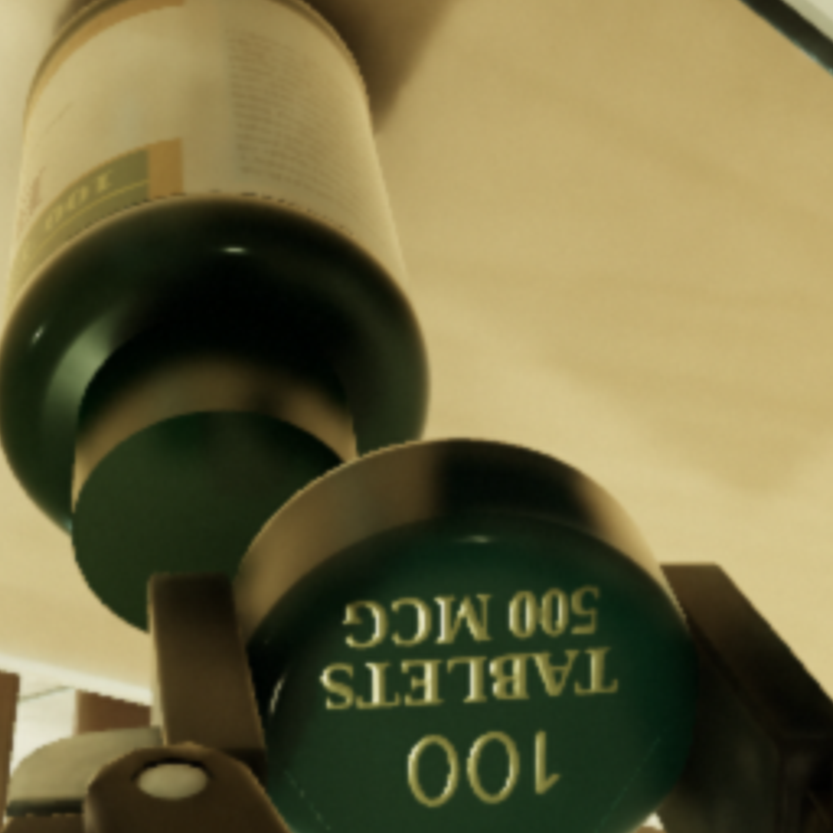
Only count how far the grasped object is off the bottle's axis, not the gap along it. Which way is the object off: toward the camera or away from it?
Toward the camera, 4.8 mm.

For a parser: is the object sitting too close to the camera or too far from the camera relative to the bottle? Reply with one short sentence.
It is too close to the camera.

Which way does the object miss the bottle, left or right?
right

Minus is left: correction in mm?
-20.0 mm

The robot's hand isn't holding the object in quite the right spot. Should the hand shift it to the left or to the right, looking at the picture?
It should shift it to the left.

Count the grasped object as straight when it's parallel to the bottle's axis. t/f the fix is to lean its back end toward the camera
false
